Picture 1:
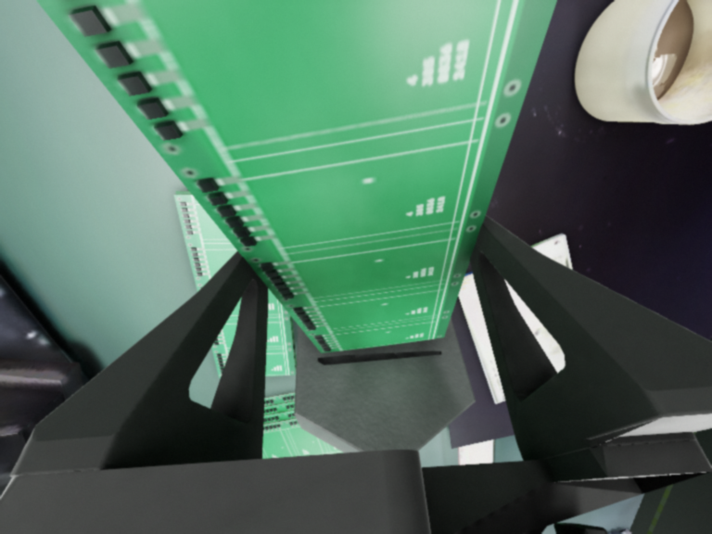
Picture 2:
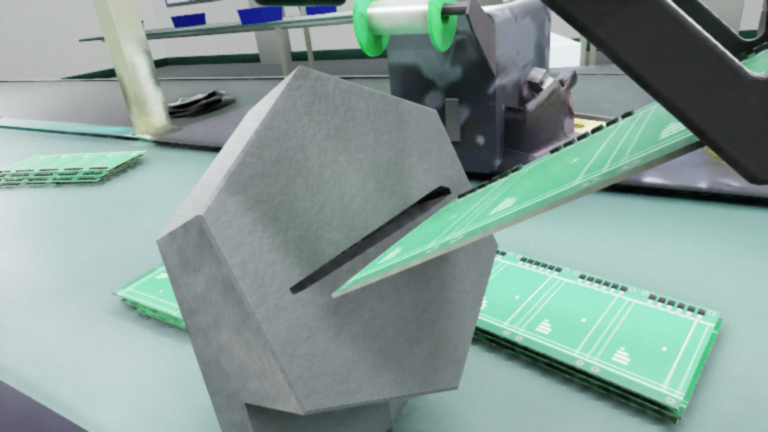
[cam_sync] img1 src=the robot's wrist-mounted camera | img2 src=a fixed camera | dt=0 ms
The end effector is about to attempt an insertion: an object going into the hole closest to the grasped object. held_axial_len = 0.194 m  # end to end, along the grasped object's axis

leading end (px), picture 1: (381, 344)
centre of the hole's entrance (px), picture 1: (380, 356)
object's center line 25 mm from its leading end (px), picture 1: (378, 331)
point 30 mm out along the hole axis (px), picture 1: (385, 336)
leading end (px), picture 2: (405, 238)
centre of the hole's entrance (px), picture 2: (383, 233)
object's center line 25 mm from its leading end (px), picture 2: (463, 211)
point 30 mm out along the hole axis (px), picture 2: (444, 216)
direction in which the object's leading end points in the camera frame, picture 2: [-0.68, 0.36, 0.64]
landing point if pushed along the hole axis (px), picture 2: (387, 243)
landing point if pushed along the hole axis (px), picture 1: (380, 350)
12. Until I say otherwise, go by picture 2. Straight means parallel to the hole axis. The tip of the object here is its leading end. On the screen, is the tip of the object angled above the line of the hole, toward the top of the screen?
No
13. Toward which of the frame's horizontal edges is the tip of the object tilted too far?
Toward the bottom edge
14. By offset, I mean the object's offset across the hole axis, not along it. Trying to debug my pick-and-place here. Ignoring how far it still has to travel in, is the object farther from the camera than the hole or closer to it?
Farther
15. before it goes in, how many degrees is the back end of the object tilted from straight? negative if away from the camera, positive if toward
-9°
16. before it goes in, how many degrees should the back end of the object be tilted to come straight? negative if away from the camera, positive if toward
+9°
